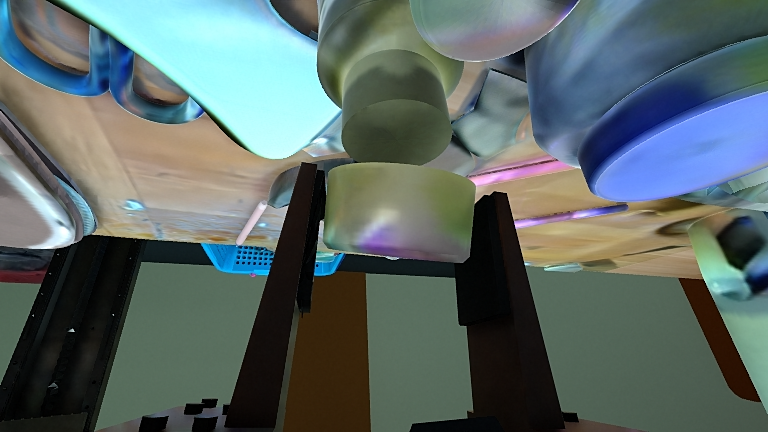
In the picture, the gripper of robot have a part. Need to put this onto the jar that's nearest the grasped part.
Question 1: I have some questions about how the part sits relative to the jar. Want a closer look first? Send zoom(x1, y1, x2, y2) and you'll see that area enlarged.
zoom(280, 50, 530, 300)
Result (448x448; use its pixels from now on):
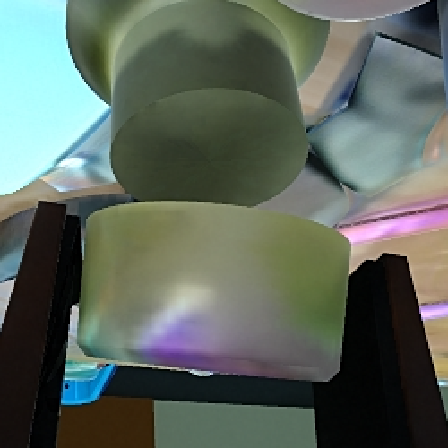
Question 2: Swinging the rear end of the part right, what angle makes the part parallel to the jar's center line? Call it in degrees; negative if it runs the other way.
11
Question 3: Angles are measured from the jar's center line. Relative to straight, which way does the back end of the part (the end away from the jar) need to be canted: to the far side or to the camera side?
Camera side
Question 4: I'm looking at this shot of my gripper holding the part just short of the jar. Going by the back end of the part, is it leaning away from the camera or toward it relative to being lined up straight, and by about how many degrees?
Away from the camera, 18°
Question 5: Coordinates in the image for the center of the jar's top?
[210, 162]
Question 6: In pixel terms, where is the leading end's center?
[216, 240]
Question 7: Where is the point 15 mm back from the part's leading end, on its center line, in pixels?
[208, 323]
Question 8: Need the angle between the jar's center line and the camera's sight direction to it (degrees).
52
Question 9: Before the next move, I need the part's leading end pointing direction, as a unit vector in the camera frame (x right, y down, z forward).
[0.10, -0.99, 0.10]
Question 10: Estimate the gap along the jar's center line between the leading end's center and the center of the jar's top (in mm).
17.7
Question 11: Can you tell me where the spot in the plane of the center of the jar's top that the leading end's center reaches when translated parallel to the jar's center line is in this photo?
[209, 162]
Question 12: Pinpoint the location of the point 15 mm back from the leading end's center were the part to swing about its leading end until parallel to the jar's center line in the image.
[223, 317]
